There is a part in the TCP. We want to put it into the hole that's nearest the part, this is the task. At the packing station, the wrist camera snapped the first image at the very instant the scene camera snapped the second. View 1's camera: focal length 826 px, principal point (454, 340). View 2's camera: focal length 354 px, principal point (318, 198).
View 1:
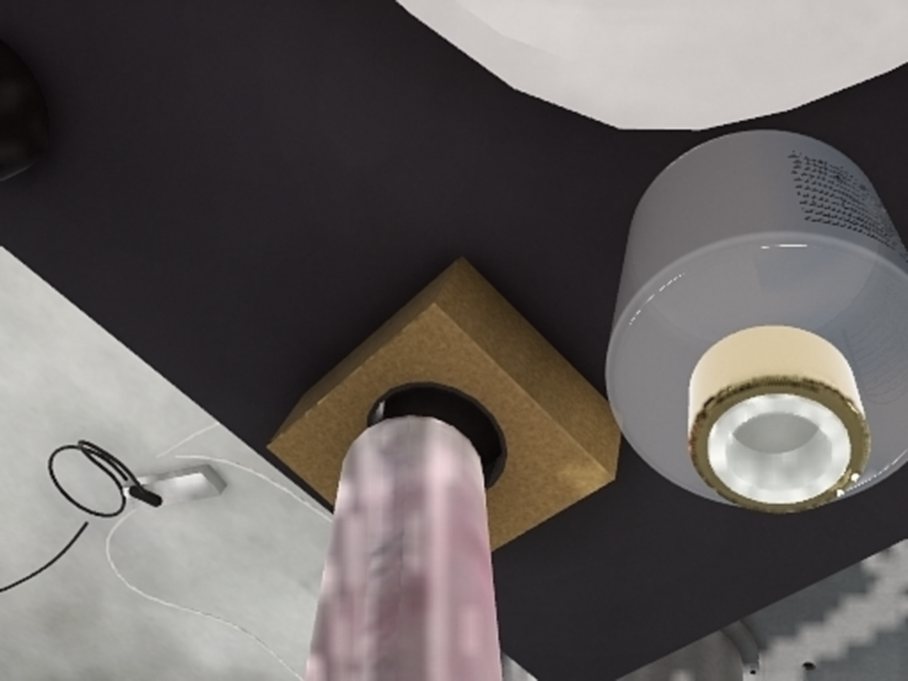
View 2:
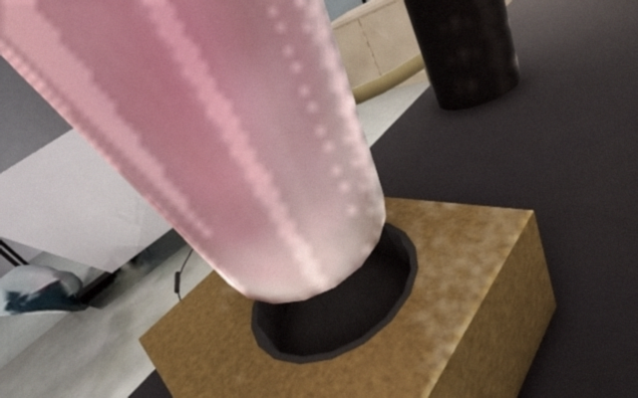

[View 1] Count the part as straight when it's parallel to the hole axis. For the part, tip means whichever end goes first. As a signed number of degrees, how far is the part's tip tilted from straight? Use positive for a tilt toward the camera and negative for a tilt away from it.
-12°

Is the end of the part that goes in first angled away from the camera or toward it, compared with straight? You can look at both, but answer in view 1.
away

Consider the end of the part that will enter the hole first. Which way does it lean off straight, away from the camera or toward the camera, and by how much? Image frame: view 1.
Away from the camera, 12°

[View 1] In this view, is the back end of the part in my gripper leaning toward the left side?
No

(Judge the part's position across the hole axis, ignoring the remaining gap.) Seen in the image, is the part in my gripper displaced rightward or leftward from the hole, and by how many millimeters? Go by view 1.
Leftward, 2.1 mm

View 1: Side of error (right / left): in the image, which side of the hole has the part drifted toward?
Left

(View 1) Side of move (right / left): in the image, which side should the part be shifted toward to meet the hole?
Right
